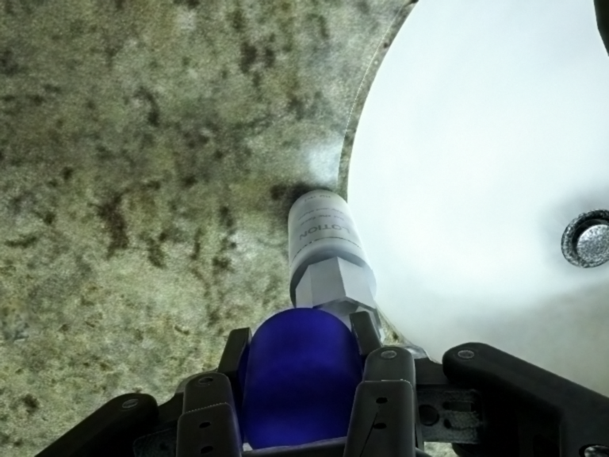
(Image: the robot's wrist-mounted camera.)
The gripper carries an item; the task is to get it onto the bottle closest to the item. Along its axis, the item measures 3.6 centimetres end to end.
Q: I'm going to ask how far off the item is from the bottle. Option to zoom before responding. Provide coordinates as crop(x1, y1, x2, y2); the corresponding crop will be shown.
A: crop(100, 137, 420, 457)
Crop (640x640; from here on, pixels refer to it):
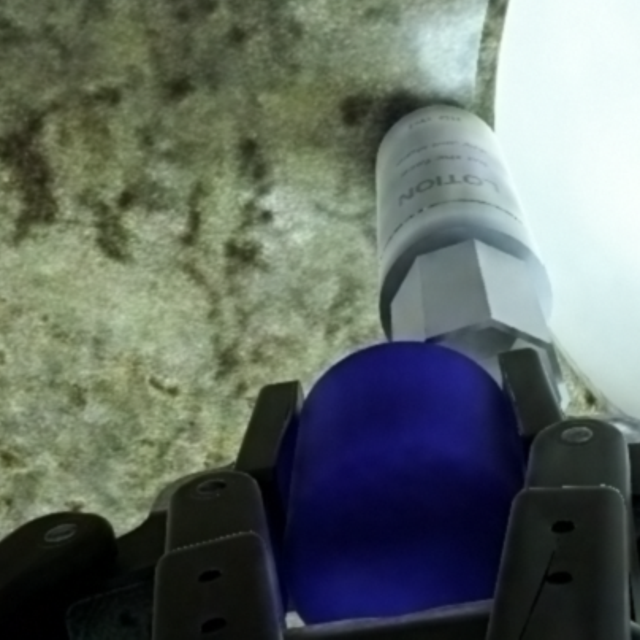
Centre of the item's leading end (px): (405, 437)
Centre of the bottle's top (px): (483, 397)
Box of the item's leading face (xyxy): [297, 341, 513, 527]
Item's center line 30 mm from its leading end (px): (409, 561)
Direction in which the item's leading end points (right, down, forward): [-0.02, -0.34, 0.94]
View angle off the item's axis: 34°
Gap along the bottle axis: 7.7 mm
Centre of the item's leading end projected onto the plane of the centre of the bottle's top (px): (403, 411)
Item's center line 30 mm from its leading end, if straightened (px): (414, 565)
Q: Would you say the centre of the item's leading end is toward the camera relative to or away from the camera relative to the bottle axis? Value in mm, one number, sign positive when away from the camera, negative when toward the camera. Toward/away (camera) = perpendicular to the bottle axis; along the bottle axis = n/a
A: 0.6
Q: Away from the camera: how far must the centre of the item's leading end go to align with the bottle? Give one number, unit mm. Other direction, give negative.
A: -0.6
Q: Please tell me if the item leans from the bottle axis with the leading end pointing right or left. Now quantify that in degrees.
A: Right, 1°
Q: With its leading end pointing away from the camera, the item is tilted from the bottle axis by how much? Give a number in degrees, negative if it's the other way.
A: 1
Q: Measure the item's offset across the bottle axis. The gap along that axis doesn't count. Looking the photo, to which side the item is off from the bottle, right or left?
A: Left
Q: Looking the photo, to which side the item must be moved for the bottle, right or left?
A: Right
